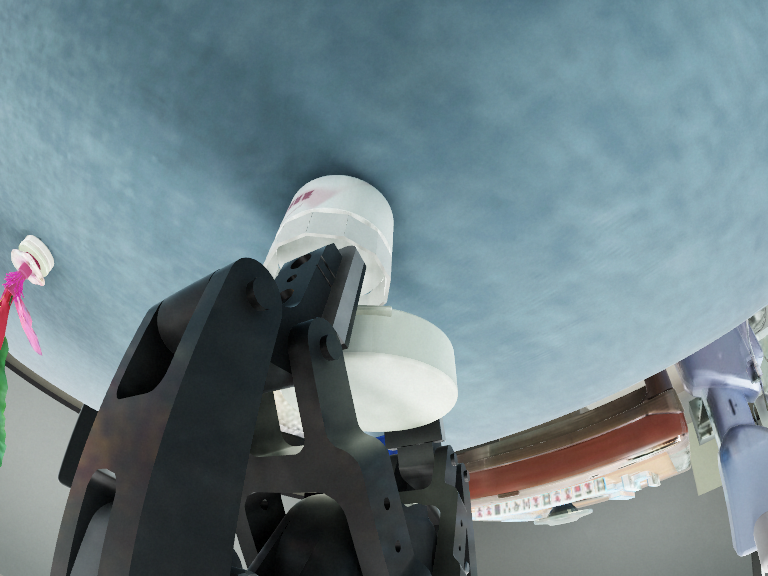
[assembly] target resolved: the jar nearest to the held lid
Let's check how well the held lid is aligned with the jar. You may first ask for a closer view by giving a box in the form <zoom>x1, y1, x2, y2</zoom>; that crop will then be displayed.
<zoom>210, 180, 550, 520</zoom>
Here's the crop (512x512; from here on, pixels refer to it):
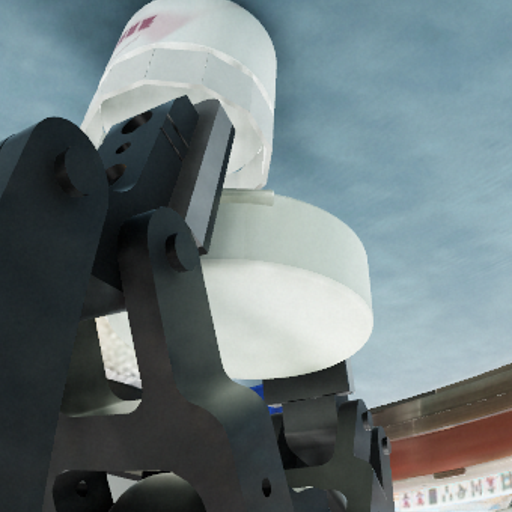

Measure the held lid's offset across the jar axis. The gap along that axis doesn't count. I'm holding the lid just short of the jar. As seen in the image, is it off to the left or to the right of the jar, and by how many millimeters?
To the right, 20 mm

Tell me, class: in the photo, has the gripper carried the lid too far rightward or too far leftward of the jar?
It has carried it too far rightward.

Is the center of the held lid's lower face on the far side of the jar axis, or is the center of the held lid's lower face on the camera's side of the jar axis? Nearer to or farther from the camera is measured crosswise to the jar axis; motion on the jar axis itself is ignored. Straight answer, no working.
Camera's side

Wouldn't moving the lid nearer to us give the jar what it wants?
No

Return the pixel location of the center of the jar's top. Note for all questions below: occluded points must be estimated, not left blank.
[173, 157]

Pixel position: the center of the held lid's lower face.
[242, 268]

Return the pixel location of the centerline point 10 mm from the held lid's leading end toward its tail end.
[239, 309]

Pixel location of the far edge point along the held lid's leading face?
[227, 321]

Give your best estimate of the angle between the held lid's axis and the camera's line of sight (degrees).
58.1

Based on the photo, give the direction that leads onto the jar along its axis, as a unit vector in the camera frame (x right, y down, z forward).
[0.05, -0.73, 0.68]

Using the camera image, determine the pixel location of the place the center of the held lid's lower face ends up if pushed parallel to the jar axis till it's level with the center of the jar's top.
[252, 156]

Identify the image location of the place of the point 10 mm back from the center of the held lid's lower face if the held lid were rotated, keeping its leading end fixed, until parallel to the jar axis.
[238, 309]

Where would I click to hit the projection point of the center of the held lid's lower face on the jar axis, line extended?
[150, 266]
